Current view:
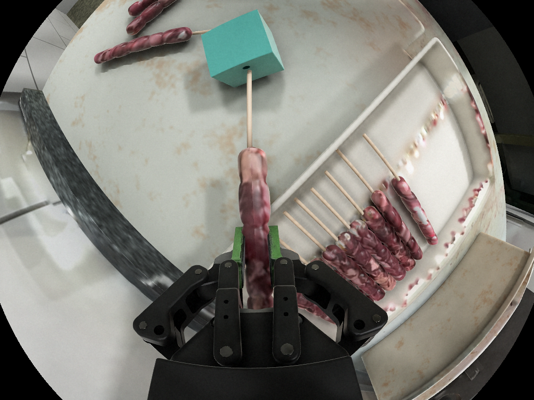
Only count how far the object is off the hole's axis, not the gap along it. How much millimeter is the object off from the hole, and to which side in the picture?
2 mm to the right
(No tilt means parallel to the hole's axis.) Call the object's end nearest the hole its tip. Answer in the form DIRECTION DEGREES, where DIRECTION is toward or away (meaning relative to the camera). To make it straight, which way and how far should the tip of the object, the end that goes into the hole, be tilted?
toward 12
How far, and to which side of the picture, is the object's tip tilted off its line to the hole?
12° to the right
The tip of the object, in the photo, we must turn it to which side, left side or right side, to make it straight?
left
